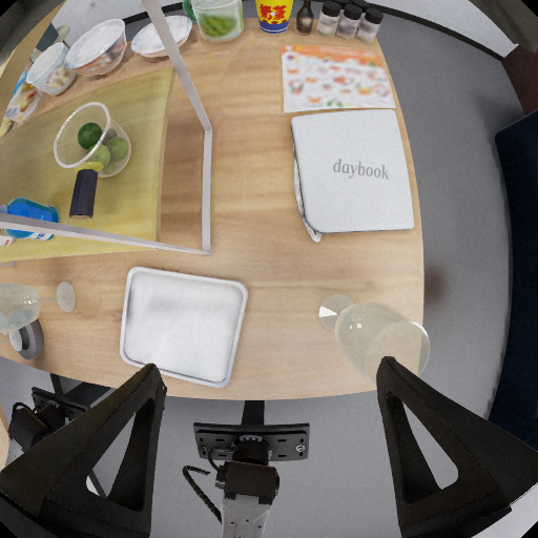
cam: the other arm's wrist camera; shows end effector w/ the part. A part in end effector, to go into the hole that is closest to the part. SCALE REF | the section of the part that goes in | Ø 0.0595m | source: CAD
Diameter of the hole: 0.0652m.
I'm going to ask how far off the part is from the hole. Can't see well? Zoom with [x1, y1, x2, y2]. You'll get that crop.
[0, 290, 110, 400]
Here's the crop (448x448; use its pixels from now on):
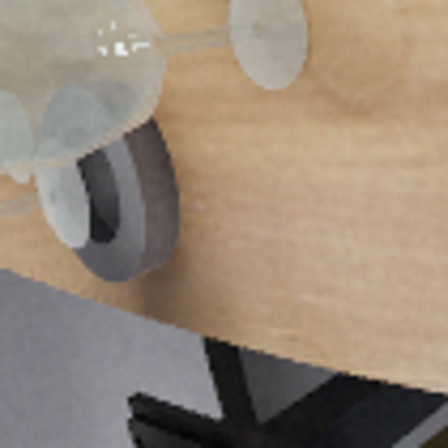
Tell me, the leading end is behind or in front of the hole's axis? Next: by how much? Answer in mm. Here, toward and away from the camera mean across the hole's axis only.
Hard to tell from this view: somewhere between 22.0 mm in front and 0.0 mm. A closer look or another angle would help.
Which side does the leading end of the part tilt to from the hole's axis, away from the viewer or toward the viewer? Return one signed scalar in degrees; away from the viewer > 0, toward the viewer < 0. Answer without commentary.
-1
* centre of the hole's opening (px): [88, 186]
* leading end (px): [61, 193]
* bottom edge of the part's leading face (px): [78, 248]
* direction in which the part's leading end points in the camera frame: [0.02, -0.02, 1.00]
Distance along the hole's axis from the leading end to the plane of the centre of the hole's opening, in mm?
Can't tell exactly at this size: probably 9 to 76 mm. A closer look would help.
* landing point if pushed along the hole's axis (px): [93, 184]
